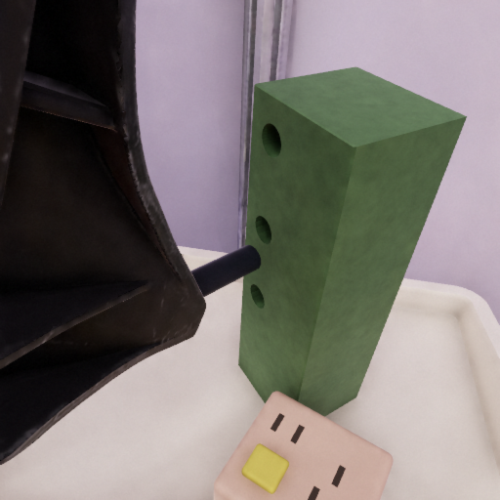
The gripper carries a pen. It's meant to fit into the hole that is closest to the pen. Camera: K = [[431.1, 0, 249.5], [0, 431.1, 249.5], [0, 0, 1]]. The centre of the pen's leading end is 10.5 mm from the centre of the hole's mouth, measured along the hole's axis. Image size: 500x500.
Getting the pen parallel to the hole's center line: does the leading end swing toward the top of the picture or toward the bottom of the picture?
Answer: down
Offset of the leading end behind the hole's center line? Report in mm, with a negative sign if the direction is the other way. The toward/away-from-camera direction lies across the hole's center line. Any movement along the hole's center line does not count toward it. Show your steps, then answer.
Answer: Leading end at [251, 257], hole at [263, 230]
Gap along the axis ≈ 10.5 mm
Pushed straight in, it lands at [275, 248]
Its miss has a component of 4.8 px toward the viewer
Scale that way ≈ 1.23 px/mm
Offset = 4.8 / 1.23 = 3.9 mm
Answer: -3.9
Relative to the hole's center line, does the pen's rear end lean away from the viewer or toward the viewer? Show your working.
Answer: If it were straight, the pen would be seen about 65° from end-on
It's seen about 52° from end-on
Its rear end leans 65 - 52 = 13° toward the viewer, so its leading end points away from the viewer
Answer: toward
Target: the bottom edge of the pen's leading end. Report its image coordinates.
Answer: [256, 269]
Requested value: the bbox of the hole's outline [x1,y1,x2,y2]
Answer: [255, 215, 271, 243]
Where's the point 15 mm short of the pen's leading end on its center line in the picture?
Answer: [220, 272]
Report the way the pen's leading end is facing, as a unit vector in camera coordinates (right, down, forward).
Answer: [0.71, -0.34, 0.62]
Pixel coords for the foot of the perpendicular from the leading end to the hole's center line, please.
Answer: [239, 238]
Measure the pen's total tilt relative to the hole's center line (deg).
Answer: 14
